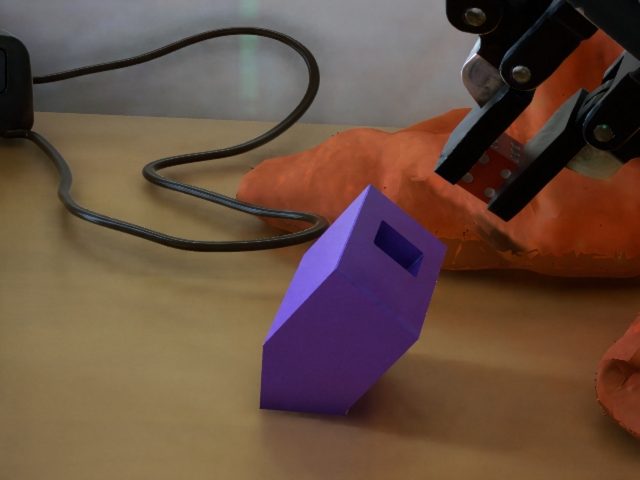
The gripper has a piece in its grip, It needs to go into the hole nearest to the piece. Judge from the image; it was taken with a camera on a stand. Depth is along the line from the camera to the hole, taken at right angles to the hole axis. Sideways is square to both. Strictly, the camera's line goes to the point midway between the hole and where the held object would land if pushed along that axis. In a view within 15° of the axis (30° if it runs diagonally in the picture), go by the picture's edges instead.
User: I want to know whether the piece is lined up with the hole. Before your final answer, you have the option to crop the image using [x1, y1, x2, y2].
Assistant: [340, 100, 580, 340]
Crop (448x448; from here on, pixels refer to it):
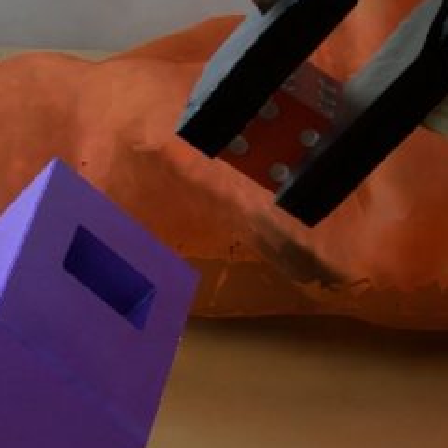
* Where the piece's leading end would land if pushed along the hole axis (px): x=130, y=275
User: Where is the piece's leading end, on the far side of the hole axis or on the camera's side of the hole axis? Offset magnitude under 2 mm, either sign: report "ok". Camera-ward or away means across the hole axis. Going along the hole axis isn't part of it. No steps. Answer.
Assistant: Far side
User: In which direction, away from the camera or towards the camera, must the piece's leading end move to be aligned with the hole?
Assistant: Towards
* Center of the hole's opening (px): x=110, y=277
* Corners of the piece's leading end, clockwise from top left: x=209, y=102, x=290, y=155, x=286, y=204, x=204, y=151
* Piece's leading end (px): x=247, y=153
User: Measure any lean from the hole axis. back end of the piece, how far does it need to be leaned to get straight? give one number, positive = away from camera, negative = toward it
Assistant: +2°
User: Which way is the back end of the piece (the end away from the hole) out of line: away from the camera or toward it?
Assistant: Toward it
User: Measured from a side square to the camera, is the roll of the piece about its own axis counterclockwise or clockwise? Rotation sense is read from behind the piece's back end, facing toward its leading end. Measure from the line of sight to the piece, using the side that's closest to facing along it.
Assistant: Counterclockwise
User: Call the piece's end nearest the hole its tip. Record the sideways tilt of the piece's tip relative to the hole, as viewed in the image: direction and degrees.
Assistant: Right, 3°
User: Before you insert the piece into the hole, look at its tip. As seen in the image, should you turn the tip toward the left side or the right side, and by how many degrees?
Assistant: The left side, 3 degrees
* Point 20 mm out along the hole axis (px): x=195, y=188
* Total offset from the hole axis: 0.0058 m
